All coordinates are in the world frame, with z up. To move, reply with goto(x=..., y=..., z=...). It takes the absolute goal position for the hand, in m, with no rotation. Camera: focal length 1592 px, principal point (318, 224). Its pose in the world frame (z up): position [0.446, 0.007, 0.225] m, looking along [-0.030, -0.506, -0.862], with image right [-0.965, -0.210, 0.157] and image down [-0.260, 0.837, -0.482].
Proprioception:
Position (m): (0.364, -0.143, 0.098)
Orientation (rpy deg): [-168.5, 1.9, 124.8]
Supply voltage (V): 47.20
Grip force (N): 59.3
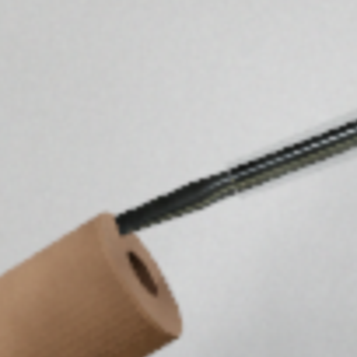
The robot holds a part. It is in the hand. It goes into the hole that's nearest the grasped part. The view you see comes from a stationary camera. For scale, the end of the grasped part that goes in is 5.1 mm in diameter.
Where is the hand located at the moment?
(0.364, -0.143, 0.098)
